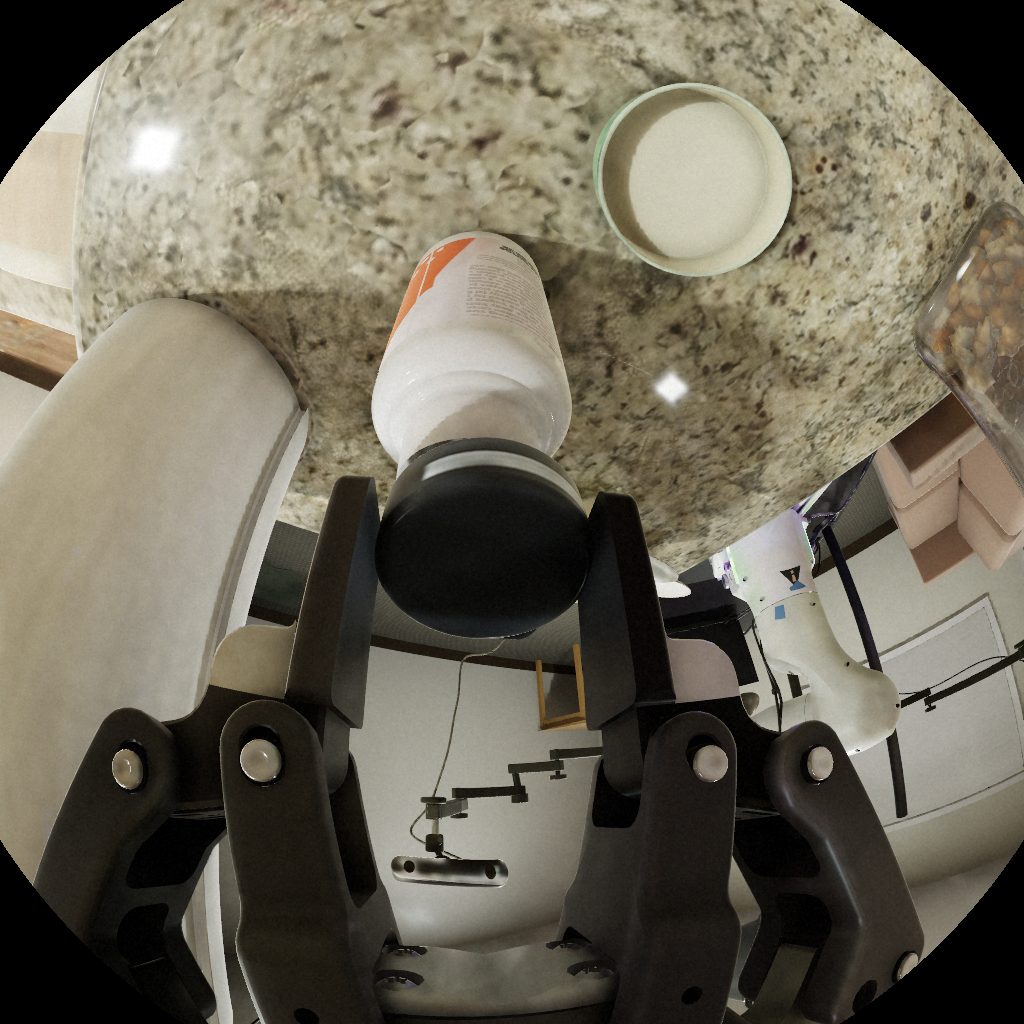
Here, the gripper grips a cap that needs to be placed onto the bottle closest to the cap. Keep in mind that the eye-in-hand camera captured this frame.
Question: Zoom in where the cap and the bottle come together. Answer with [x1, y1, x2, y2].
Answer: [280, 330, 620, 670]
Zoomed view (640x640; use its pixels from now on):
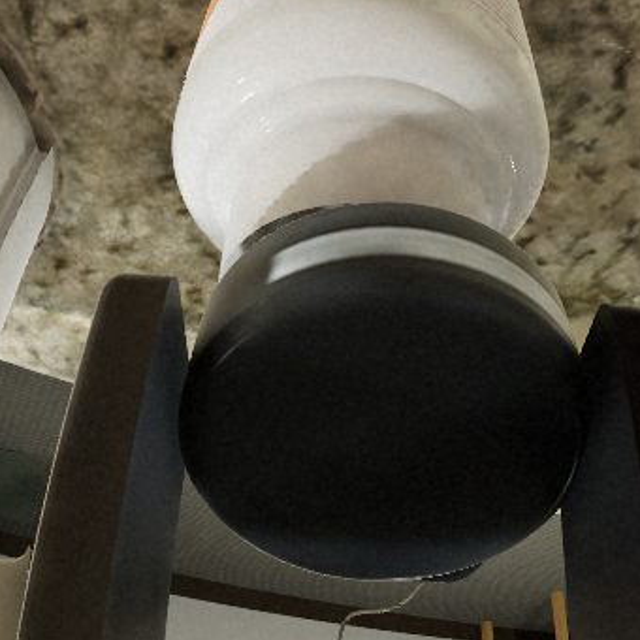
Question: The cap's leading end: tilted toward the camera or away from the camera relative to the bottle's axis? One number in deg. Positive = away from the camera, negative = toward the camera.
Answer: 18.0
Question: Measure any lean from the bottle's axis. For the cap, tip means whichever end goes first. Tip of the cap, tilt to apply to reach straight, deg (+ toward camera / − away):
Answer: 18.0°
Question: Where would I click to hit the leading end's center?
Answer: (384, 369)
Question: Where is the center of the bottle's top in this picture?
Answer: (357, 304)
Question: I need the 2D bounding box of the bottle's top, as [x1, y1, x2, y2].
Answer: [217, 204, 496, 380]
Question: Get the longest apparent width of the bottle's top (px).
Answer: 279 px
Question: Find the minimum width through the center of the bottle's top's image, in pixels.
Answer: 176 px
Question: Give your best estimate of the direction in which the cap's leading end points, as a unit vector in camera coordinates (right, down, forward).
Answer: [-0.07, -0.59, 0.80]
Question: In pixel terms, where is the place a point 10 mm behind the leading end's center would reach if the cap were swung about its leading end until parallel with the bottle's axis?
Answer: (385, 451)
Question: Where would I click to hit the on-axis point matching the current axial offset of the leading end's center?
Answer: (356, 365)
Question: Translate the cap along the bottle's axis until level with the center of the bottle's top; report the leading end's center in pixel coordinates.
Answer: (383, 308)
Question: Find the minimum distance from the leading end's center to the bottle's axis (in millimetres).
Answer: 3.1 mm
